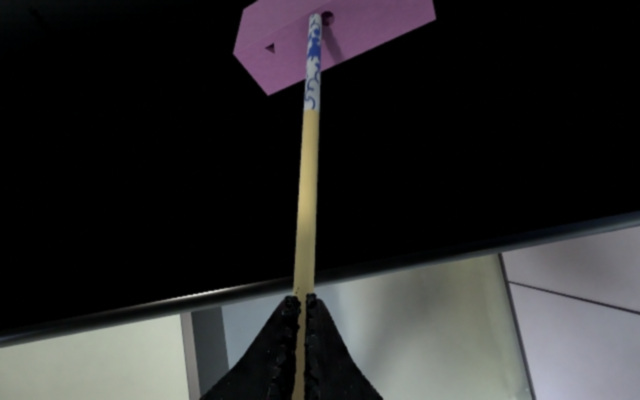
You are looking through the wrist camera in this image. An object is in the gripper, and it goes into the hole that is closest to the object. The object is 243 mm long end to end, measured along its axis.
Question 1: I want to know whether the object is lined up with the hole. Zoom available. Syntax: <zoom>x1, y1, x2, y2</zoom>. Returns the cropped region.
<zoom>270, 0, 370, 100</zoom>
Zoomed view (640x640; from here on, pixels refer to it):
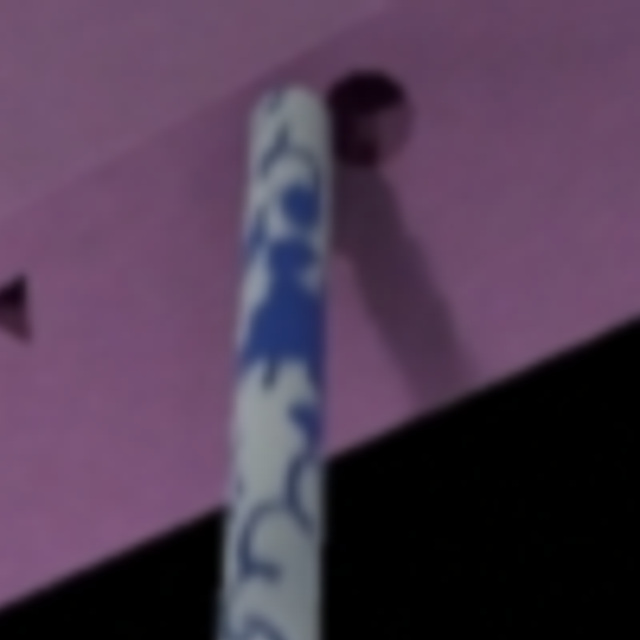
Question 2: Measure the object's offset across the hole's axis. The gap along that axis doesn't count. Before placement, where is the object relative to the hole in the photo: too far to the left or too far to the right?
It's too far to the left.
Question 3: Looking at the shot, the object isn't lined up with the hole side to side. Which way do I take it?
Right
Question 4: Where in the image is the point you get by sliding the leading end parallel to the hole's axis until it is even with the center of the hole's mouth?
[293, 81]
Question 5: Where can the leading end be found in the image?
[292, 123]
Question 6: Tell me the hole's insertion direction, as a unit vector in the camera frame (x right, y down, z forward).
[0.00, -0.86, 0.52]
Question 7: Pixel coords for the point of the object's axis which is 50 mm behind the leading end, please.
[275, 498]
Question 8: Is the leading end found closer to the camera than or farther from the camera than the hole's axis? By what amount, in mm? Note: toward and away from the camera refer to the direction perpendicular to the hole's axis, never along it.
Closer, 3.5 mm
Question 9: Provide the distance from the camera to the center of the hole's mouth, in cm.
21.3 cm
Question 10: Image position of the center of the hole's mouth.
[365, 120]
